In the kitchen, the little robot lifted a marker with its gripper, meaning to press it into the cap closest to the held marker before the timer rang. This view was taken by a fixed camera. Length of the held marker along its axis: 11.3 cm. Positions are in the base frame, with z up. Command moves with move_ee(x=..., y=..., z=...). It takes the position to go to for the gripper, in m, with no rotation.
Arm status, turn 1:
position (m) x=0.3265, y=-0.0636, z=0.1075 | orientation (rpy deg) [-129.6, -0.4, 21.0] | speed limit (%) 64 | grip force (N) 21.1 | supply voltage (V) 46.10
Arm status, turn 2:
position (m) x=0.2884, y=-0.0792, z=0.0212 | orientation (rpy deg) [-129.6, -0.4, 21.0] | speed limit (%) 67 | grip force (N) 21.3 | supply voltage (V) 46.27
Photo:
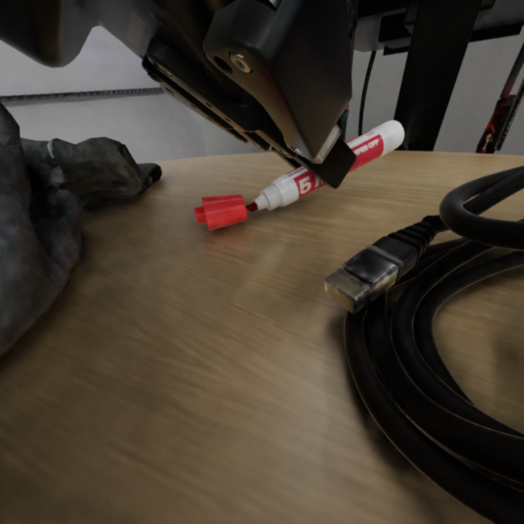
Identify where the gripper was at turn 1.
x=0.3265, y=-0.0636, z=0.1075
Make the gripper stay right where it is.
move_ee(x=0.2884, y=-0.0792, z=0.0212)
